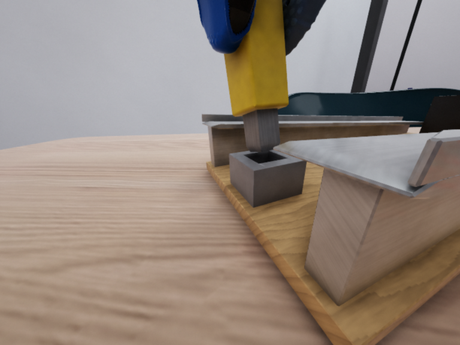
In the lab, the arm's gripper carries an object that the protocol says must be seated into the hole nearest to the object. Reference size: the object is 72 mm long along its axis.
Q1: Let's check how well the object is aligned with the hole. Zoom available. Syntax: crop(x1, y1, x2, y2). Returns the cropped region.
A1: crop(190, 40, 330, 180)
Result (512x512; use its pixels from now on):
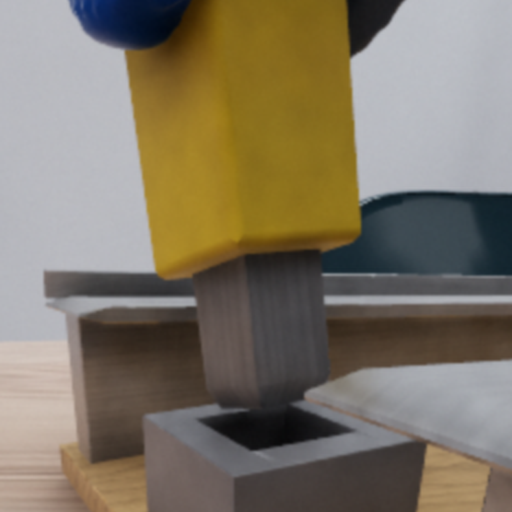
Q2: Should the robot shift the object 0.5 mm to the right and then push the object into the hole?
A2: Not yet. Tilt the object's tail end 8° to the right and 9° nearer to the camera, pivoting on its lower end. Turn it 7° clockwise, as seen from its tail end. Then make that move, and guide it straight in.
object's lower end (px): (268, 403)
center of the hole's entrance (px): (272, 424)
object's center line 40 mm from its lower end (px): (234, 76)
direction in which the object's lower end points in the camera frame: [0.15, 0.97, 0.21]
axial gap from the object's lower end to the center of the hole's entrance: 3.1 mm
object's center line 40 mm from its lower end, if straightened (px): (282, 47)
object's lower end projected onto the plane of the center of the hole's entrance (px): (268, 424)
